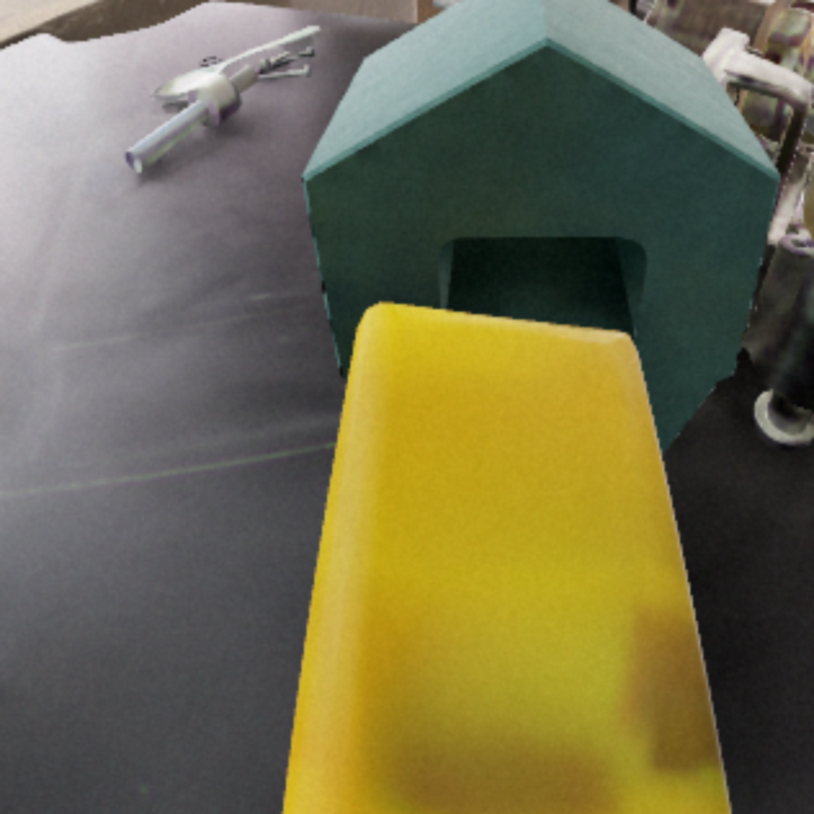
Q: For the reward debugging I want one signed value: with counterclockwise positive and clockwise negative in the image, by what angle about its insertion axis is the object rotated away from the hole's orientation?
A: -11.6°

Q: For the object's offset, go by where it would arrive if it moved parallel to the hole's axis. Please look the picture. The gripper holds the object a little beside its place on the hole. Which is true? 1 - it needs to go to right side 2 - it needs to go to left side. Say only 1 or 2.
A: 1

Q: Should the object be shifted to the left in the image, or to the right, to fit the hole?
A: It should be shifted to the right.

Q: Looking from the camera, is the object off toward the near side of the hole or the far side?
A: Near side
